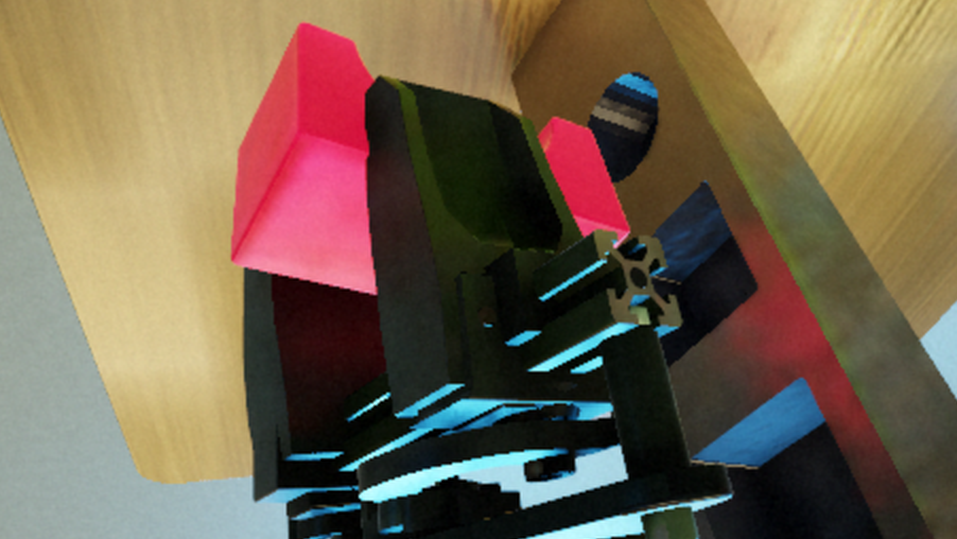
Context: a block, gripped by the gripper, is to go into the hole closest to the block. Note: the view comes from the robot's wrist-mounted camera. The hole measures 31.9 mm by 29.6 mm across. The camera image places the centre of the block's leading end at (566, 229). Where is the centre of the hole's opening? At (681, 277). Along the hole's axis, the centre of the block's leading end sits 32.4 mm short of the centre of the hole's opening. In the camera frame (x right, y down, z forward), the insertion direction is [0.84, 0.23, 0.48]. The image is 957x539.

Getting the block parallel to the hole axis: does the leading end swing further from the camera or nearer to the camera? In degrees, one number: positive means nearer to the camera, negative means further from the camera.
1
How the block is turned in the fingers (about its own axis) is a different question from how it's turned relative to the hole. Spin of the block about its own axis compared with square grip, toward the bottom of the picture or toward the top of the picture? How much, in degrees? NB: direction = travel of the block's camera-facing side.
Up, 14°
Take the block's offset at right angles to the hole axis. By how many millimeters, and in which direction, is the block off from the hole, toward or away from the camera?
1.6 mm toward the camera
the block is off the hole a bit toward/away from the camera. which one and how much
toward, 1.6 mm
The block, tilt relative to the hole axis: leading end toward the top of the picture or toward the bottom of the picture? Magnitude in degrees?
Down, 1°
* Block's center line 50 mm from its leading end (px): (318, 156)
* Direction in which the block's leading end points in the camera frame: [0.83, 0.25, 0.50]
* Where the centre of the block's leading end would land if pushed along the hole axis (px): (690, 262)
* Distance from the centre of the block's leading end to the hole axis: 4.0 mm
